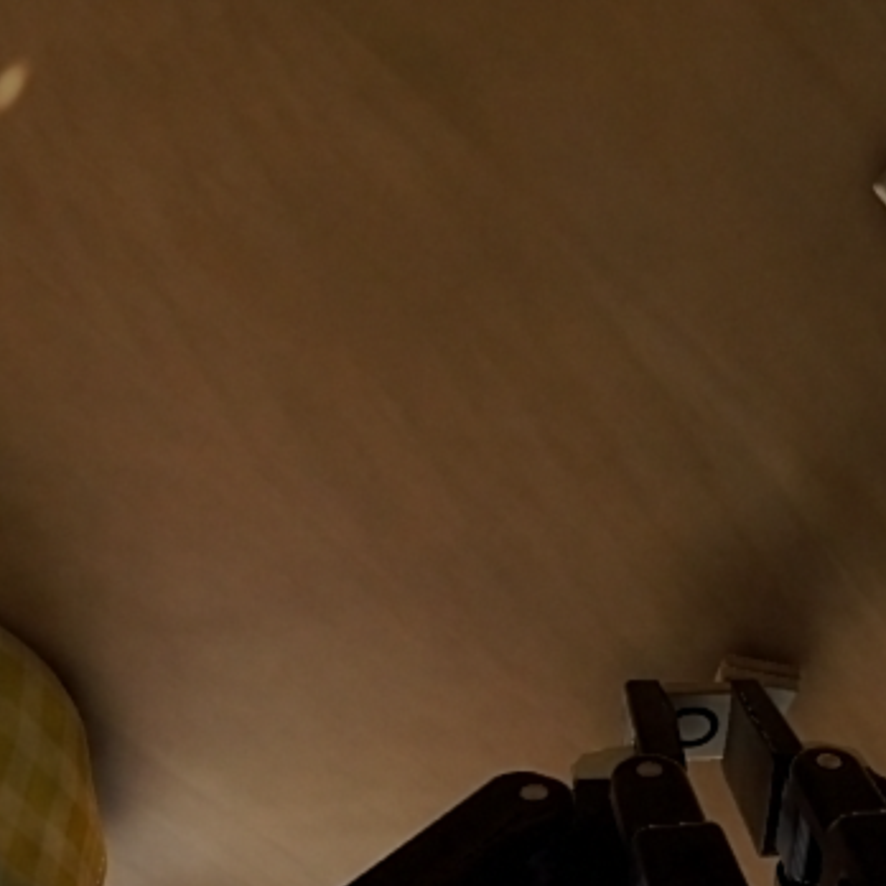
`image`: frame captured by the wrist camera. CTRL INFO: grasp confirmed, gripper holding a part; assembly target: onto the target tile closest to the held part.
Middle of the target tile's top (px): (748, 714)
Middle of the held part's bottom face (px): (688, 715)
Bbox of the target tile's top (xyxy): [693, 675, 802, 751]
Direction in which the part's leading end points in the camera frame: [-0.02, -0.48, 0.88]
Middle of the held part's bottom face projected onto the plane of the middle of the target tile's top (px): (686, 707)
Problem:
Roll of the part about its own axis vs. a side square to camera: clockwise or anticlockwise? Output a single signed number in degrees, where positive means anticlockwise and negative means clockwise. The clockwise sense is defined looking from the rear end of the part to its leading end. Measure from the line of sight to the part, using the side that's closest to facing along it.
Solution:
-18
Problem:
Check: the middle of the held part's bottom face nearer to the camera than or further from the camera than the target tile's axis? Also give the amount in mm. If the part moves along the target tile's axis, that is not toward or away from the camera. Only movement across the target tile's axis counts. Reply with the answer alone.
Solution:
7.2 mm nearer
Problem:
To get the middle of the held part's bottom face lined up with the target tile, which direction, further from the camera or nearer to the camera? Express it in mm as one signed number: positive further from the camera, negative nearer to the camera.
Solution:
7.2
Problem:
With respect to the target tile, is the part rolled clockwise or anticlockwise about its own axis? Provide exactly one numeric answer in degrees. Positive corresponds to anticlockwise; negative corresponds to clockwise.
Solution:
14
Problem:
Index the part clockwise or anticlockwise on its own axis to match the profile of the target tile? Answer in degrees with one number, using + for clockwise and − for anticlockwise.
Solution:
14
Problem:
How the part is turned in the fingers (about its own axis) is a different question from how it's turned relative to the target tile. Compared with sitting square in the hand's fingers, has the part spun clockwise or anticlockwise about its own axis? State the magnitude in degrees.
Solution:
1° clockwise
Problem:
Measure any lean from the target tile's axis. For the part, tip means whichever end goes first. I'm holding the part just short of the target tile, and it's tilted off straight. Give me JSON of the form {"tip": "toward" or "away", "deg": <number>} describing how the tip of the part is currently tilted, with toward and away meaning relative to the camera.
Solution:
{"tip": "away", "deg": 4}
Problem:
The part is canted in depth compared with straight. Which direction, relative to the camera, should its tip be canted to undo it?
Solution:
Toward the camera
